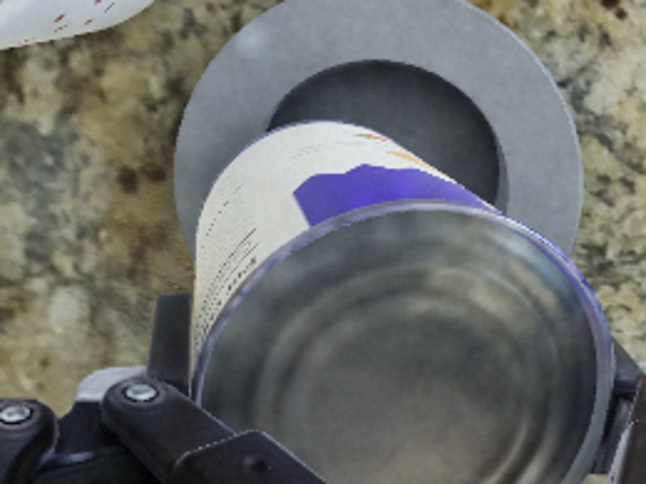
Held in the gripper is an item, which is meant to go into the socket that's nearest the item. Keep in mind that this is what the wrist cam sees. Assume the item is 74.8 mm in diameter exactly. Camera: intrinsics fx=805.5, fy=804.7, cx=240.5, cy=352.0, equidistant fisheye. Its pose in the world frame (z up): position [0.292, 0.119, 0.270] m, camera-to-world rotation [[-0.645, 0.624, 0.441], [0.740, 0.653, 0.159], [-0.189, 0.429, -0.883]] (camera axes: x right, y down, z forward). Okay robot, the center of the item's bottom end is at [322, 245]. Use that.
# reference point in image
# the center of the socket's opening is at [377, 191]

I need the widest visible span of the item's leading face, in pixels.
252 px
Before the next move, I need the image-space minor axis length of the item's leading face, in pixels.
240 px
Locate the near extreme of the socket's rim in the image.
[406, 63]
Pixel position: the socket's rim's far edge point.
[348, 310]
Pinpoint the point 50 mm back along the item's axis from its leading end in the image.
[351, 301]
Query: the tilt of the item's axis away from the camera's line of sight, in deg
17.3 deg
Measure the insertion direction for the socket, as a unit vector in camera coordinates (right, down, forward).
[0.19, -0.43, 0.88]
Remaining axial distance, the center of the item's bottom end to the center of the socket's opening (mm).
Unclear when looking along the axis: about 0 to 25 mm. A side view would settle it.
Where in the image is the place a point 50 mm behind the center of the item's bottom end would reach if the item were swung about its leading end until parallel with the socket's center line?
[301, 310]
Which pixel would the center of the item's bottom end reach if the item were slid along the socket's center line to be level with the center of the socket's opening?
[326, 233]
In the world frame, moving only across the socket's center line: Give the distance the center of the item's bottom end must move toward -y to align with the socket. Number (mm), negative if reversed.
-1.8
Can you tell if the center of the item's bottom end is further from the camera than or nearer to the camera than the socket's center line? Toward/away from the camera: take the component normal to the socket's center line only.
Further
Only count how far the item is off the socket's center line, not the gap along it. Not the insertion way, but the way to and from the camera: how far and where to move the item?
16.8 mm closer to the camera
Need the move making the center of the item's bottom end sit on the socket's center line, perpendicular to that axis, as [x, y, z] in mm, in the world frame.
[-20.7, 1.8, 0.0]
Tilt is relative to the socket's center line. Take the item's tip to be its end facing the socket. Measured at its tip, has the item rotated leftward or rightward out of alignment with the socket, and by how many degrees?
Leftward, 12.7°
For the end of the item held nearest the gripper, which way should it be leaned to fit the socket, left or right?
left
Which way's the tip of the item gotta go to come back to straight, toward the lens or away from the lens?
Toward
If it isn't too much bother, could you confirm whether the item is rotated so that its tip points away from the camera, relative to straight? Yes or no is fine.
Yes
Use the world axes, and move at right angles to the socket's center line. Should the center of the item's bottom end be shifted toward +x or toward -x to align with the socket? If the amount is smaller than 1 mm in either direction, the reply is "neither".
-x
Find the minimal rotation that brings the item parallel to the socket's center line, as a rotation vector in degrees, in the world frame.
[8, 11, 0]
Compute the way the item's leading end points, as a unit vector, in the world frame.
[0.19, -0.14, -0.97]
